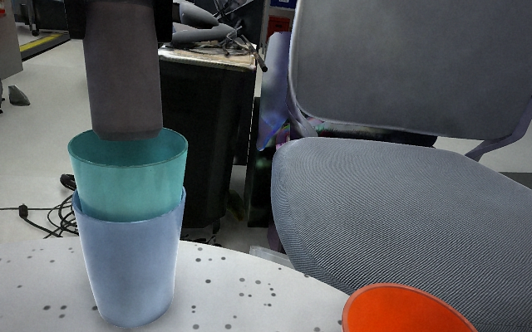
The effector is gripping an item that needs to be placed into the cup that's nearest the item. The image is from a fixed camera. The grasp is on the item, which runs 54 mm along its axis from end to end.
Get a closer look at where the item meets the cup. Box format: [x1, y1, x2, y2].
[0, 0, 290, 290]
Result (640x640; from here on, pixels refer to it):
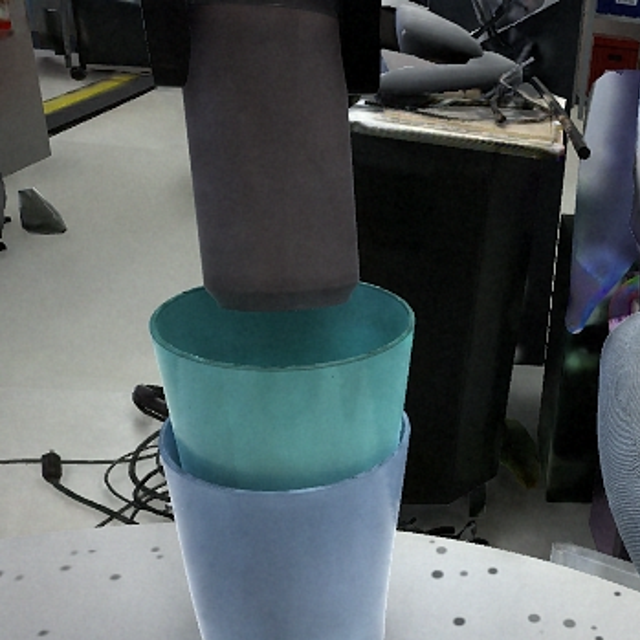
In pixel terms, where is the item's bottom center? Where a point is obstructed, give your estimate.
(285,302)
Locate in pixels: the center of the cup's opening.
(288,316)
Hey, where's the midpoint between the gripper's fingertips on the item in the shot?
(264,79)
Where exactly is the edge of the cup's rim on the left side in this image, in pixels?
(156,319)
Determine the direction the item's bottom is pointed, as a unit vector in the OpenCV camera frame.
[0.00, 0.97, 0.23]
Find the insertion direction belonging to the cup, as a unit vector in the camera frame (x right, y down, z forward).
[-0.12, 0.89, 0.44]
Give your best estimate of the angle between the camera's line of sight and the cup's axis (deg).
67°
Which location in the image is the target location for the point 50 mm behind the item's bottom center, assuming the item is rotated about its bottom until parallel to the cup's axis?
(272,20)
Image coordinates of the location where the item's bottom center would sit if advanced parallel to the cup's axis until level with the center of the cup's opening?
(286,317)
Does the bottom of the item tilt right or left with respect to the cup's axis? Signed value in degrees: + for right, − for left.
2
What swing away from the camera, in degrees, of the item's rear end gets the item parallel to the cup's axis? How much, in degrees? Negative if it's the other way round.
-14
